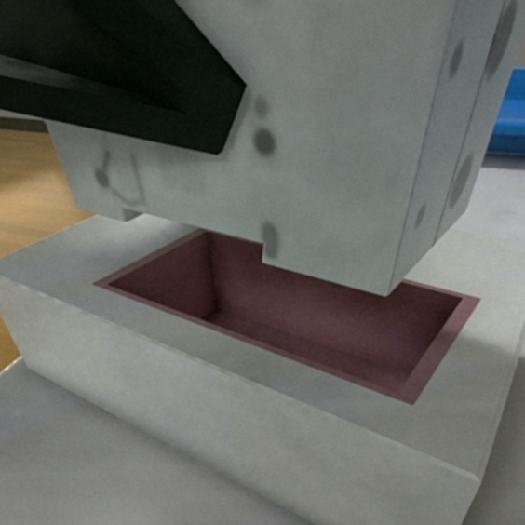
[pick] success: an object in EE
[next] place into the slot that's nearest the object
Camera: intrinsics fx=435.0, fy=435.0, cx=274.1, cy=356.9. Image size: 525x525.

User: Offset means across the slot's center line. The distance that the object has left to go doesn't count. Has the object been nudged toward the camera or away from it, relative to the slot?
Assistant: Toward it
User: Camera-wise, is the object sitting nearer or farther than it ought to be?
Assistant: nearer
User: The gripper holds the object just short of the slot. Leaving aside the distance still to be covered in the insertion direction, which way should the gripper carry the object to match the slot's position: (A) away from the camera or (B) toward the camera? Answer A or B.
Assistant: A
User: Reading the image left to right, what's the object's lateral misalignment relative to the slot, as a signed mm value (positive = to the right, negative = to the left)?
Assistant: -3.2 mm
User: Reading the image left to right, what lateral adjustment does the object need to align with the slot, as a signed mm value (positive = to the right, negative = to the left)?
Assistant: +3.2 mm
